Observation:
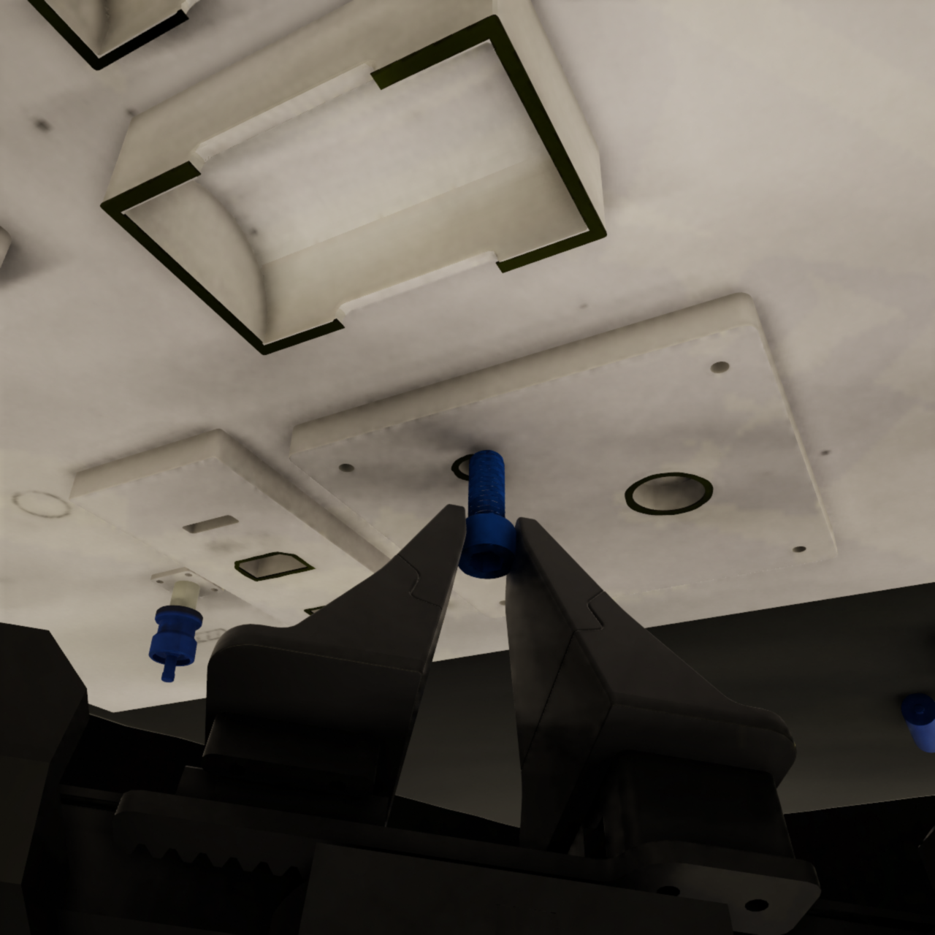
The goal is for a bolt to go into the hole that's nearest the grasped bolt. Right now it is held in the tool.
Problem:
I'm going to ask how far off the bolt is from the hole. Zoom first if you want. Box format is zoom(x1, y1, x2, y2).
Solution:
zoom(420, 330, 670, 580)
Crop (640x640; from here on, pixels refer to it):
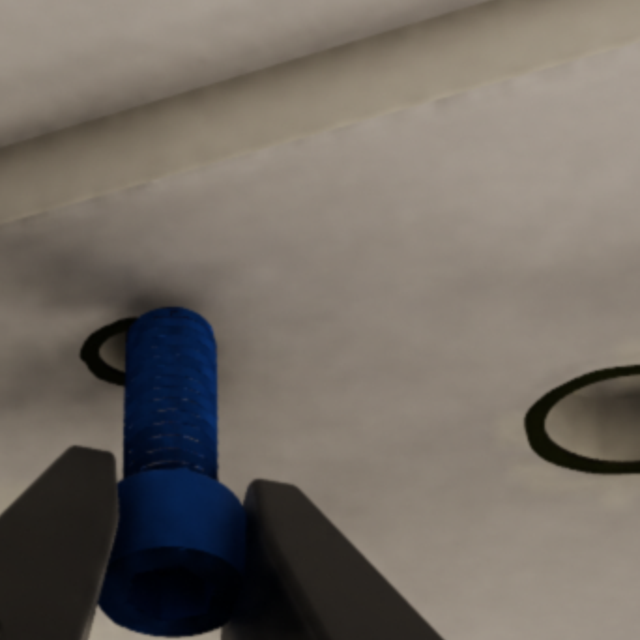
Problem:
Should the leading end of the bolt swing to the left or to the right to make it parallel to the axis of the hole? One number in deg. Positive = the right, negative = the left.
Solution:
0.4
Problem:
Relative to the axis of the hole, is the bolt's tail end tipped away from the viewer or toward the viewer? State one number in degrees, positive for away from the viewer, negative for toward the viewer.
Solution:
-10.8
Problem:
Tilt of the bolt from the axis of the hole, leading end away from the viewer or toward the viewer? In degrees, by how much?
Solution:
10.8° away
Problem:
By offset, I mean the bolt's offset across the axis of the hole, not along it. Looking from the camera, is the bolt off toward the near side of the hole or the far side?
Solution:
Near side
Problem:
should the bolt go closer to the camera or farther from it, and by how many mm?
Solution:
farther from the camera, 8.4 mm
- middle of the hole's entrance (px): (146, 353)
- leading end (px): (171, 338)
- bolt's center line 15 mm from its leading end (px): (170, 465)
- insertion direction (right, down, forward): [0.02, -0.85, 0.53]
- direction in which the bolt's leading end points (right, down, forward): [0.02, -0.73, 0.68]
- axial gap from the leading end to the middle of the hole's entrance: 3.5 mm
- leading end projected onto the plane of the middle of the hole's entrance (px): (171, 305)
